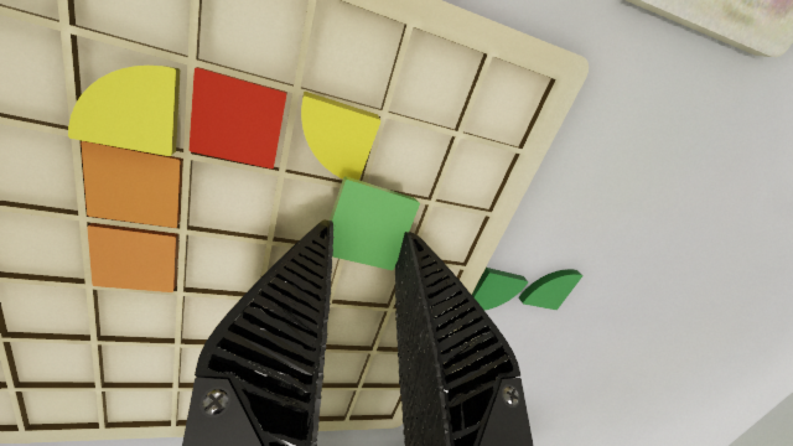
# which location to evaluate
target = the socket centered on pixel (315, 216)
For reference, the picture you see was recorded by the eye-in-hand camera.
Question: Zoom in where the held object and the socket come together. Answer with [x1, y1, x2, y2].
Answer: [230, 90, 520, 380]
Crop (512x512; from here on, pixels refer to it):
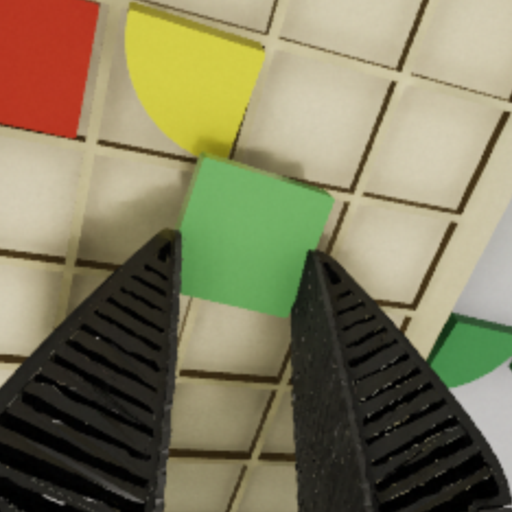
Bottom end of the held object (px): (243, 234)
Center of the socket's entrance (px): (150, 222)
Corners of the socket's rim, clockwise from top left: (94, 152), (227, 178), (197, 282), (73, 266)
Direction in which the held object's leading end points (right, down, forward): [-0.26, -0.34, 0.90]
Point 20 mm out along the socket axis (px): (152, 272)
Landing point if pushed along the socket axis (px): (229, 188)

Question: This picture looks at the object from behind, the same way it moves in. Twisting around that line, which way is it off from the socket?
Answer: Clockwise.

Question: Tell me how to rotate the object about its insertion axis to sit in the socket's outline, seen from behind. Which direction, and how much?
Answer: Counterclockwise, 6 degrees

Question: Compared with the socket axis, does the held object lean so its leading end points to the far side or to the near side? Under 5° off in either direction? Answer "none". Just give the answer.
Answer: Far side

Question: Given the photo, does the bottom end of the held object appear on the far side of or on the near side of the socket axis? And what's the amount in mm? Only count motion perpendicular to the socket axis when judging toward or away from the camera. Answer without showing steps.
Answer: 5 mm to the near side

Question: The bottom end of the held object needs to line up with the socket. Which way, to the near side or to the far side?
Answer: Far side

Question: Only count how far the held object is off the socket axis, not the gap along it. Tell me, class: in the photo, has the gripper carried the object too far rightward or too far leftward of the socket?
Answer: It has carried it too far rightward.

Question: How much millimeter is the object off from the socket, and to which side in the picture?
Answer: 19 mm to the right
